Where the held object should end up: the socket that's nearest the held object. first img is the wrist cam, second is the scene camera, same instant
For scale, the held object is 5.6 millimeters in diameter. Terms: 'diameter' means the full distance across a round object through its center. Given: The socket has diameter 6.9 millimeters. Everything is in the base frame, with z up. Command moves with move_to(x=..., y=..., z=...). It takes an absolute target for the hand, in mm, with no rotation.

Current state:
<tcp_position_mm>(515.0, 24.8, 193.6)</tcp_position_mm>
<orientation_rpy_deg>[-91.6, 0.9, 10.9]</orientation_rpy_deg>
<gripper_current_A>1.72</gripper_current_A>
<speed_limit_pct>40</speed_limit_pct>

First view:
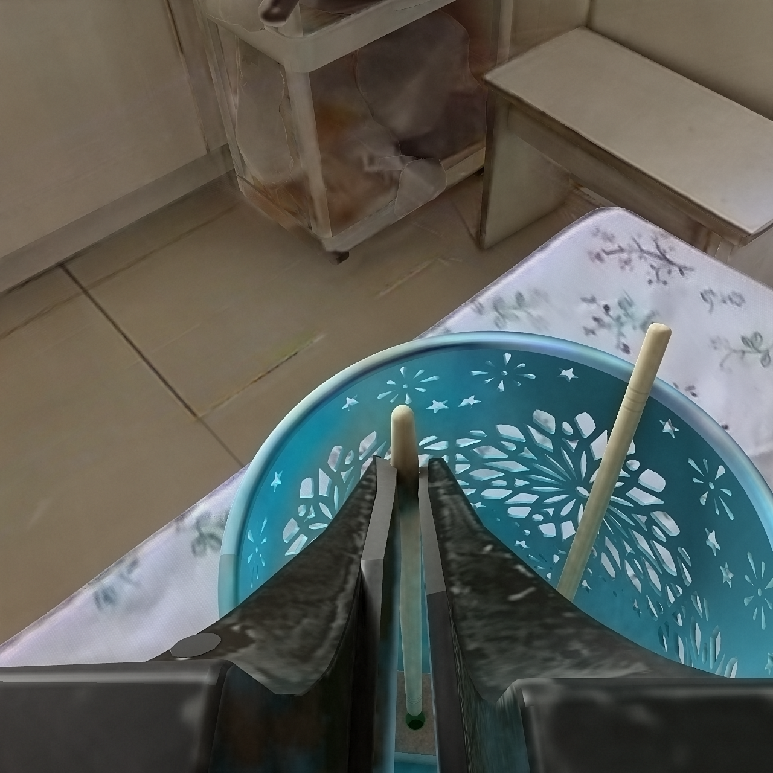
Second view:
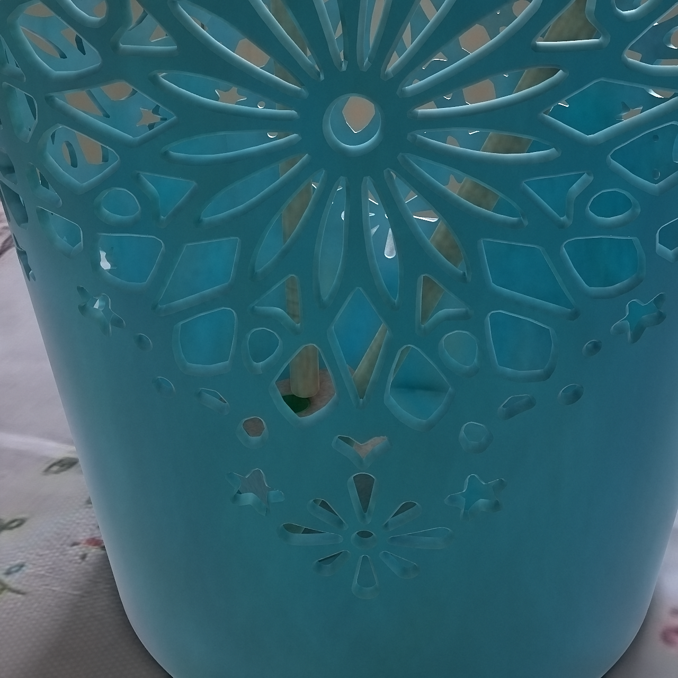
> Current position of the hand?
(515.0, 24.8, 193.6)
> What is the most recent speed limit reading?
40%
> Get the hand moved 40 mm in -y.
move_to(x=515.0, y=-15.2, z=193.6)
